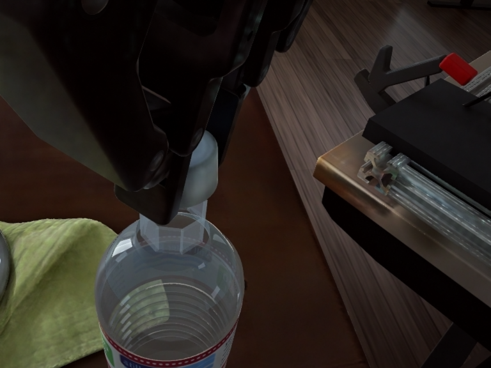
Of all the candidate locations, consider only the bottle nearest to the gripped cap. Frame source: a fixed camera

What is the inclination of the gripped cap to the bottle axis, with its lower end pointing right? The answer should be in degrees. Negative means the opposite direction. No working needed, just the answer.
4.1

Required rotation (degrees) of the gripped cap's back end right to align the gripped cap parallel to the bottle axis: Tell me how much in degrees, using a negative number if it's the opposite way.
4.1

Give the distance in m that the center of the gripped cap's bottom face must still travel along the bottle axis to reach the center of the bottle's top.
0.0039 m

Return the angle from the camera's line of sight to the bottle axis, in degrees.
42.7

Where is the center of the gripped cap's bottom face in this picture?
x=177, y=180

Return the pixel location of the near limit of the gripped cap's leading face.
x=176, y=209

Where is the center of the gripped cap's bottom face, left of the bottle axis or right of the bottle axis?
Right

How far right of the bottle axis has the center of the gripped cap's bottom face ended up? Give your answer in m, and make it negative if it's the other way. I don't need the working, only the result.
0.0006

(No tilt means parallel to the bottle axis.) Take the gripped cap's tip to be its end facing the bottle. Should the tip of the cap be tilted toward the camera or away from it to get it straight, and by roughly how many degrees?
Away from the camera, 2.4°

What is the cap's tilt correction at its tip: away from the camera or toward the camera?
The tip needs 2.4° away from the camera.

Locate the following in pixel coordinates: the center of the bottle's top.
x=174, y=206

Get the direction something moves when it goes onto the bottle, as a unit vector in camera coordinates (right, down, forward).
[-0.14, 0.71, 0.69]

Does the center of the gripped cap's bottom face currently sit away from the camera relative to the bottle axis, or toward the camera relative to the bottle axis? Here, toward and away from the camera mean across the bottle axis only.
Away

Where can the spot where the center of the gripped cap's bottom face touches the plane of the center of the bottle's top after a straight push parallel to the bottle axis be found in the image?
x=176, y=188
